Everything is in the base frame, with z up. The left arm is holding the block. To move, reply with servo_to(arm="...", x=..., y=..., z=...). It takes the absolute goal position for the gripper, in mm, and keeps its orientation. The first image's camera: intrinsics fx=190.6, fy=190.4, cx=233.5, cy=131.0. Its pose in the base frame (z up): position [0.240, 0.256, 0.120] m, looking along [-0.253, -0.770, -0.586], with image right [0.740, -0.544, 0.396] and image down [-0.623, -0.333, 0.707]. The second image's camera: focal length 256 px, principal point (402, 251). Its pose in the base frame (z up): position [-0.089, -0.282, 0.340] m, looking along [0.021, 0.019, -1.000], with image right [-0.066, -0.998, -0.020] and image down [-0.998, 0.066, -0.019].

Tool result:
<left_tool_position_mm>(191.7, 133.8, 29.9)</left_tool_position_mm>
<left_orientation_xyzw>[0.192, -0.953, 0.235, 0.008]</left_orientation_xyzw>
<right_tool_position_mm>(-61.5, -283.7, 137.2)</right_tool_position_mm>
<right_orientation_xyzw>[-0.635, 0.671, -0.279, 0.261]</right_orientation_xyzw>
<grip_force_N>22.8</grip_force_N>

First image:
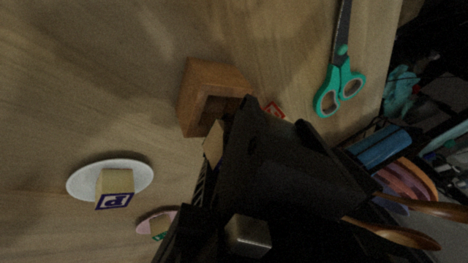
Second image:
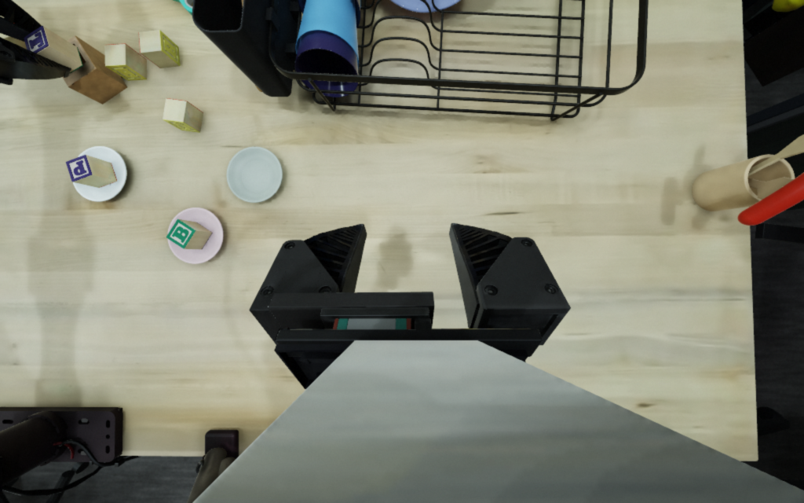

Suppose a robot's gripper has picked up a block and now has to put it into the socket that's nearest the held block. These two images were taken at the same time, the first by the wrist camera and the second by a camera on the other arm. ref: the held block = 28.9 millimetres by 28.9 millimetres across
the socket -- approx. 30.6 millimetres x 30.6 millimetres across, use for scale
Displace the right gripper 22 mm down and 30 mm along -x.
servo_to(arm="right", x=-91.5, y=-283.7, z=115.2)
